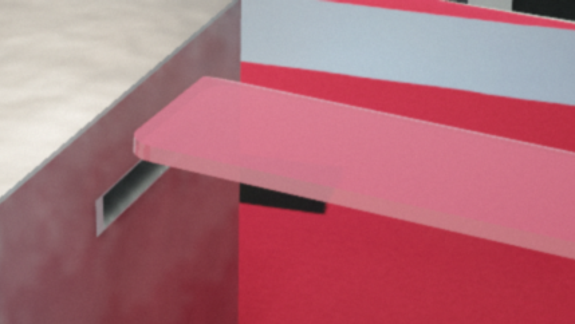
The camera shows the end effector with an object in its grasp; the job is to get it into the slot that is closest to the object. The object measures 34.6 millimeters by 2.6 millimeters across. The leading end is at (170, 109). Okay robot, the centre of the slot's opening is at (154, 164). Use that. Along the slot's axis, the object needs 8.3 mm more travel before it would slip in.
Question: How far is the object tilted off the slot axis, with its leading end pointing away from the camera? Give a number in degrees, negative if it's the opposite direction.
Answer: -2
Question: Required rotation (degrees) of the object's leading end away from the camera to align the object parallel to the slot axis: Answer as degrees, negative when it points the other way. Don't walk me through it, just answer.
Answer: 2
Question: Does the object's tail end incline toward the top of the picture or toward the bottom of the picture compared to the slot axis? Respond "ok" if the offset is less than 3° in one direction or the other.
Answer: ok
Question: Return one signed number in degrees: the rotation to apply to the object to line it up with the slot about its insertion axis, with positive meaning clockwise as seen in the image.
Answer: -3
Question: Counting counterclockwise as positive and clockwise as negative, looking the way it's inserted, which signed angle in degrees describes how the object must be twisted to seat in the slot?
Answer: 3°
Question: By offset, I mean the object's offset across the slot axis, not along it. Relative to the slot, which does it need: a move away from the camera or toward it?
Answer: away
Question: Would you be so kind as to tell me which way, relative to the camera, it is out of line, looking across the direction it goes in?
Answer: Toward the camera
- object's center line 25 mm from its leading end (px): (316, 141)
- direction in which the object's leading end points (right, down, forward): [-0.91, -0.22, 0.35]
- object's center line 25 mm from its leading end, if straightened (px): (316, 138)
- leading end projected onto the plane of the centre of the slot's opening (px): (124, 100)
